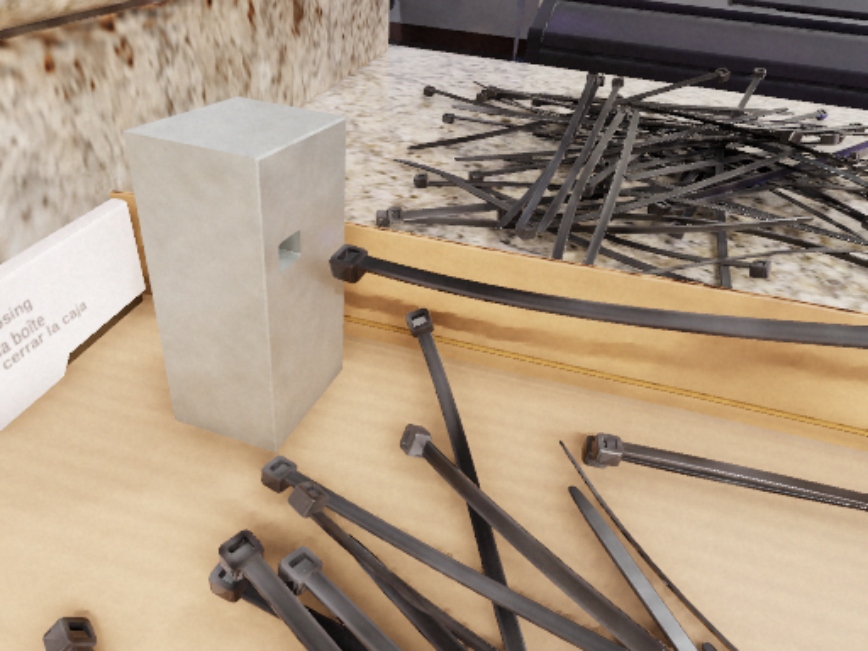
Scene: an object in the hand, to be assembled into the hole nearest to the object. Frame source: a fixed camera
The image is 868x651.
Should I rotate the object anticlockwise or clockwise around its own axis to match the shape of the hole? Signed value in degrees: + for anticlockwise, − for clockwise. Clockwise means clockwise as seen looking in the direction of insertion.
-14
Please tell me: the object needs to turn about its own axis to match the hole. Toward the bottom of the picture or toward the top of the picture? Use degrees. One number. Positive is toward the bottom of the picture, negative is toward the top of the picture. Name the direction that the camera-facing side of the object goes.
-14
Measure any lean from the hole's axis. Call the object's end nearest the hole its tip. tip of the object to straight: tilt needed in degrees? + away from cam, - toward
-4°
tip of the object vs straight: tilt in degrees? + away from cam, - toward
+4°
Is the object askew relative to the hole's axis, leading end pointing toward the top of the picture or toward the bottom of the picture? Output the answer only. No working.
Down
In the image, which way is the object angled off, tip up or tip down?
Tip down
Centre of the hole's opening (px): (290,251)
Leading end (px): (334,260)
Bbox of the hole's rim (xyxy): [278, 228, 301, 273]
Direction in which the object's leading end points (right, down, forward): [-0.94, -0.15, 0.29]
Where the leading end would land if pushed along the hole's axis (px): (290,249)
